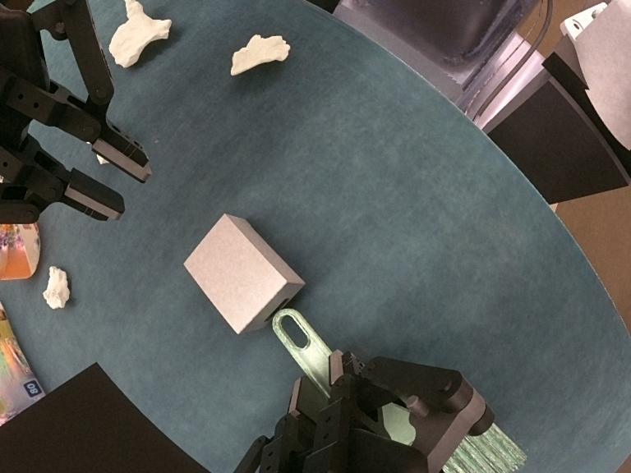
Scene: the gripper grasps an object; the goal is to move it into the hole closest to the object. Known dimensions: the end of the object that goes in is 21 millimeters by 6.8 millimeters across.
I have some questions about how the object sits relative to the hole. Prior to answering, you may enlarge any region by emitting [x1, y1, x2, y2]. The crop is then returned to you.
[240, 260, 360, 380]
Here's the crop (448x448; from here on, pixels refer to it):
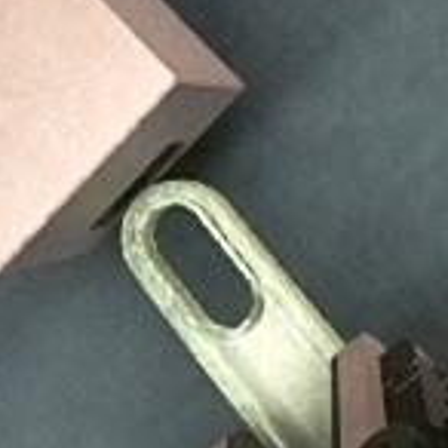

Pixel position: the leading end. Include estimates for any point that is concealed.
(146, 193)

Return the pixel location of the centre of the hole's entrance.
(136, 186)

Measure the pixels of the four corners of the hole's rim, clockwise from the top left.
(170, 142), (186, 141), (105, 226), (86, 230)

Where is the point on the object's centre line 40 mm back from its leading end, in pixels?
(285, 371)

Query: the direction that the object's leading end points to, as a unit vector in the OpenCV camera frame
[-0.62, -0.71, 0.34]

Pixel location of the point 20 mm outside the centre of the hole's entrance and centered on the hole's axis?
(214, 269)

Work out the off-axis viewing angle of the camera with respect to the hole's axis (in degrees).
77 degrees

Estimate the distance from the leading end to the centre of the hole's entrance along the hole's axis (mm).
1 mm

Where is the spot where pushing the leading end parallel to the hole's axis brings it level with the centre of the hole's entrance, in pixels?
(140, 187)

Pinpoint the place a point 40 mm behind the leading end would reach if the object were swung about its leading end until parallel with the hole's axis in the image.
(303, 357)

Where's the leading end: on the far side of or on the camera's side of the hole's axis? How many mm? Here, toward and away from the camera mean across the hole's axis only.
Unclear from this view: probably between 1 mm to the camera's side and 10 mm to the far side. A closer look or another angle would help.

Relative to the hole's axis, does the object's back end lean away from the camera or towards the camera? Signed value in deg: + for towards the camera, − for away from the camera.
1

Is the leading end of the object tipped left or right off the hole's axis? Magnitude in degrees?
right, 6 degrees
